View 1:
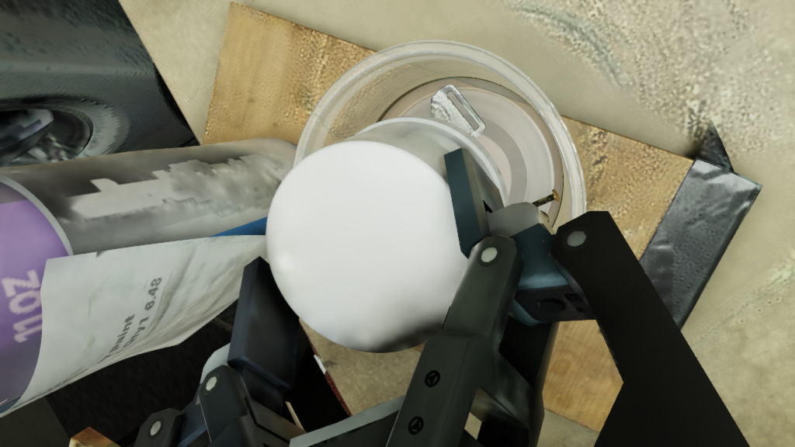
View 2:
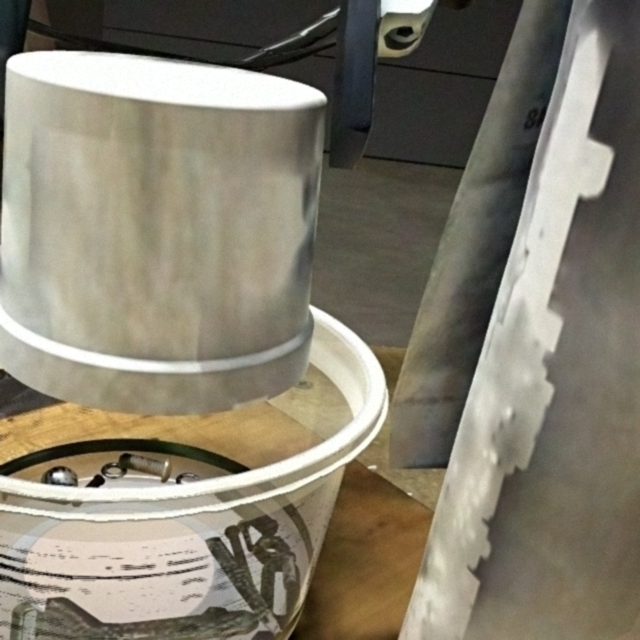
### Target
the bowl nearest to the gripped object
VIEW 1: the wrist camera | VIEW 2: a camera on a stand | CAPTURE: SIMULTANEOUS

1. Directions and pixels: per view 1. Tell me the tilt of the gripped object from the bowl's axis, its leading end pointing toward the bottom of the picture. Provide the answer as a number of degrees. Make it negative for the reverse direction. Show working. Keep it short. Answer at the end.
Leading end at [415, 209]
50 mm back along its center line: [373, 244]
If it were straight, that would be at [370, 238]
The difference has a component of 5.2 px toward the bottom of the picture
At about 3.22 px/mm, that's 5.2 / 3.22 = 1.6 mm
Its tail end leans asin(1.6 / 50) = 2° that way, so its leading end points toward the top of the picture
=> -2
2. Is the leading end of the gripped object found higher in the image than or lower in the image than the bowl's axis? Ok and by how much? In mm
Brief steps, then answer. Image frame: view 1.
Leading end at [415, 209], bowl at [427, 200]
Gap along the axis ≈ 2.5 mm
Pushed straight in, it lands at [417, 208]
Its miss has a component of 8.3 px toward the bottom of the picture
Scale that way ≈ 2.57 px/mm
Offset = 8.3 / 2.57 = 3.2 mm
=> Lower, 3.2 mm
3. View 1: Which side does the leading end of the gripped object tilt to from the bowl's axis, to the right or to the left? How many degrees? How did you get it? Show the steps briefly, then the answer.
Leading end at [415, 209]
50 mm back along its center line: [373, 244]
If it were straight, that would be at [370, 238]
The difference has a component of 2.8 px to the right
At about 3.13 px/mm, that's 2.8 / 3.13 = 0.9 mm
Its tail end leans asin(0.9 / 50) = 1° that way, so its leading end points to the left
=> Left, 1 deg
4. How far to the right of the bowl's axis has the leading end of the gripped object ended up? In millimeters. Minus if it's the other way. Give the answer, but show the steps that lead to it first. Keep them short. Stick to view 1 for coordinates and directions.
Leading end at [415, 209], bowl at [427, 200]
Gap along the axis ≈ 2.5 mm
Pushed straight in, it lands at [417, 208]
Its miss has a component of 9.5 px to the left
Scale that way ≈ 2.53 px/mm
Offset = 9.5 / 2.53 = 3.8 mm
=> -3.8
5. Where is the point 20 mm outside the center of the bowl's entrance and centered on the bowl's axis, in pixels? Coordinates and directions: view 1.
[412, 209]
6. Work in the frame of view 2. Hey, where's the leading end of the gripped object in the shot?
[156, 341]
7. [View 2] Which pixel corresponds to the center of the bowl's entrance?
[133, 350]
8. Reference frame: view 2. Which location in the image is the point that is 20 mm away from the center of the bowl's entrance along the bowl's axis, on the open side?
[138, 268]
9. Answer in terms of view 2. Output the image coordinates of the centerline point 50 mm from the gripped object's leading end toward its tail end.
[171, 120]
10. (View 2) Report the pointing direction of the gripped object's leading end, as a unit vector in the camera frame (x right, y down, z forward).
[-0.13, 0.92, 0.36]
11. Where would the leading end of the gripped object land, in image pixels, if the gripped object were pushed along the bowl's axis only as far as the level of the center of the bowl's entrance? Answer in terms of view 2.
[155, 350]
